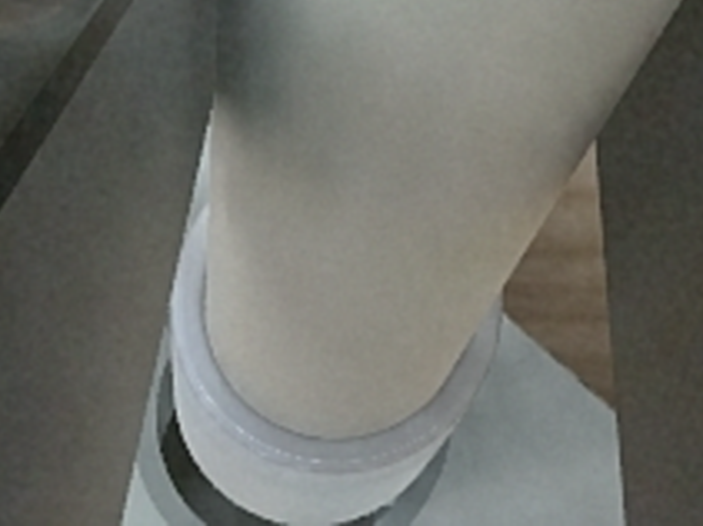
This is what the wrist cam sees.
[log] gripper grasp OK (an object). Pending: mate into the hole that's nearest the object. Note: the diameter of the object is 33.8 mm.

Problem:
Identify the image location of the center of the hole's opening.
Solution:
[293, 407]
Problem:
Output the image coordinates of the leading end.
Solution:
[314, 377]
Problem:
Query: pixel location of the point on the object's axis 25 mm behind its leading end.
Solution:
[327, 334]
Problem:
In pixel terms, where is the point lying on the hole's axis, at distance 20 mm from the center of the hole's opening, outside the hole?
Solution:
[302, 372]
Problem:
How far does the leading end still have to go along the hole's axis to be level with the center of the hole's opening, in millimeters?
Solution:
Can't tell exactly when looking along the axis: probably 2 to 29 mm. A side view would help.
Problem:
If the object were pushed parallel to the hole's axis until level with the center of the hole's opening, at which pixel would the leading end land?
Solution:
[304, 414]
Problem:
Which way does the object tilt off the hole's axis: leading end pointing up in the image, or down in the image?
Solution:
up
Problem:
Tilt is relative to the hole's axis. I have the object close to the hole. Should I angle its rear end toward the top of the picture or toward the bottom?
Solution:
Top
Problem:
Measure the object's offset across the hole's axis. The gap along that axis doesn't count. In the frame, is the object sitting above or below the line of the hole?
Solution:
Below
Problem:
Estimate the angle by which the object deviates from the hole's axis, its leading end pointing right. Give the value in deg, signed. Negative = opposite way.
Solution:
0
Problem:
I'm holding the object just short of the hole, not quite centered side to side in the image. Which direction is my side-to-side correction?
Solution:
Leftward.
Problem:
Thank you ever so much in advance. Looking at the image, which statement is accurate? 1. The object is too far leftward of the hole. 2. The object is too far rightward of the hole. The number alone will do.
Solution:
2
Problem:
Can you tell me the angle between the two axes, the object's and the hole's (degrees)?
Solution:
2
